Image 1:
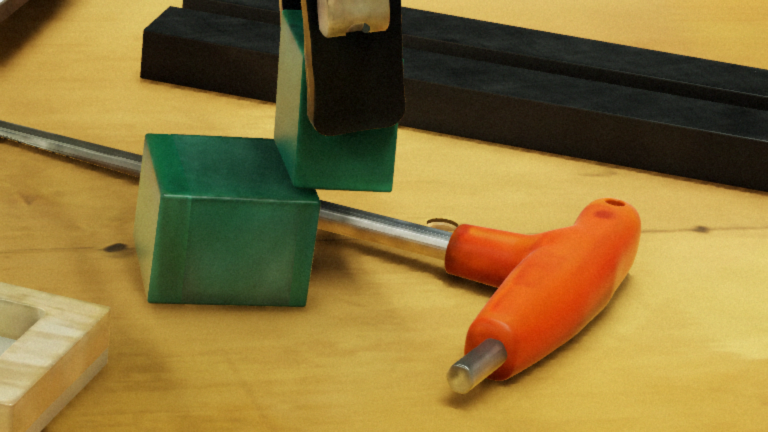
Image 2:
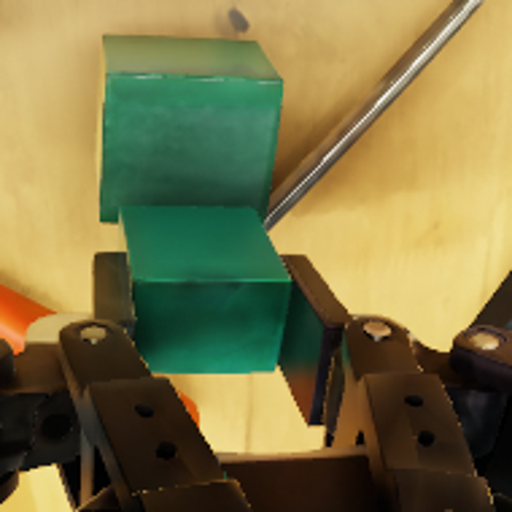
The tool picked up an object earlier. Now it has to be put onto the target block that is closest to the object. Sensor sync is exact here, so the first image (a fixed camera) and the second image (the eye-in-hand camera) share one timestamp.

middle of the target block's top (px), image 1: (231, 165)
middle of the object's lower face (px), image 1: (331, 166)
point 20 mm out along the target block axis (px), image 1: (238, 84)
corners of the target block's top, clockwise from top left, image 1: (143, 131), (296, 137), (322, 200), (160, 194)
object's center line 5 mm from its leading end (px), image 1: (333, 146)
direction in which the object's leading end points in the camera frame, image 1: [-0.12, 0.92, 0.37]
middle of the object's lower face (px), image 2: (183, 249)
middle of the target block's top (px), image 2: (190, 154)
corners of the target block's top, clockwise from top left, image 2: (103, 71), (287, 79), (266, 229), (97, 226)
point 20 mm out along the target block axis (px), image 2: (202, 196)
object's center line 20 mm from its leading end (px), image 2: (193, 297)
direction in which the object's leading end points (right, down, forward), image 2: [0.00, -0.45, 0.89]
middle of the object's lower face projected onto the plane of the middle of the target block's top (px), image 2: (183, 248)
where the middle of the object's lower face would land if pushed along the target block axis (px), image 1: (331, 167)
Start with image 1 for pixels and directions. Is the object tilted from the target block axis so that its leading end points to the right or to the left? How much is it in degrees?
left, 1°
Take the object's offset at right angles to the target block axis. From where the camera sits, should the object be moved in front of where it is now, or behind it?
in front
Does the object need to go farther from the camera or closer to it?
Closer to the camera, by 5.0 mm.
